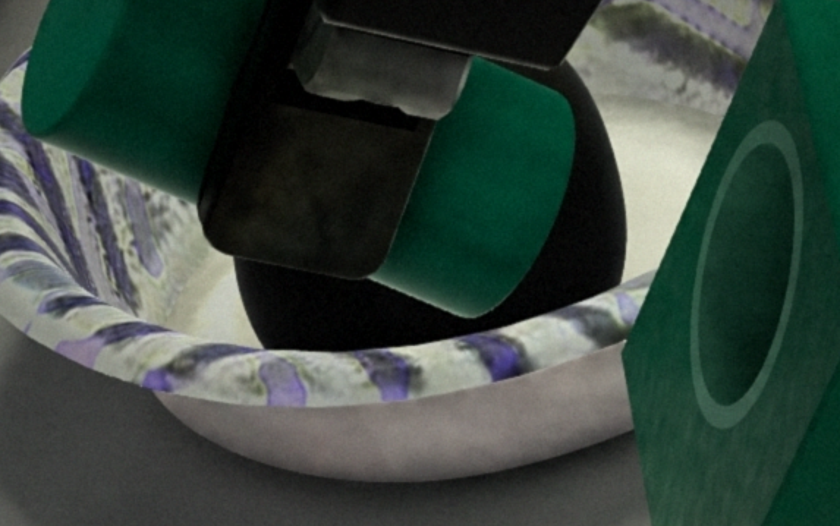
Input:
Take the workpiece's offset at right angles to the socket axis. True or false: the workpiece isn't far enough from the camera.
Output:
True
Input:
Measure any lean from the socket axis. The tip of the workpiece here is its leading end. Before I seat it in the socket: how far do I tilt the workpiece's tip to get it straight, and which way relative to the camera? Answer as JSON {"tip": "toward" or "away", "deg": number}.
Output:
{"tip": "toward", "deg": 6.7}
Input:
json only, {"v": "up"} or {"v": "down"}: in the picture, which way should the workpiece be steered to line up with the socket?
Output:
{"v": "down"}
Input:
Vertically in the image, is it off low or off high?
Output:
High
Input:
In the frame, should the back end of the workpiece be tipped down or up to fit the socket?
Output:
down
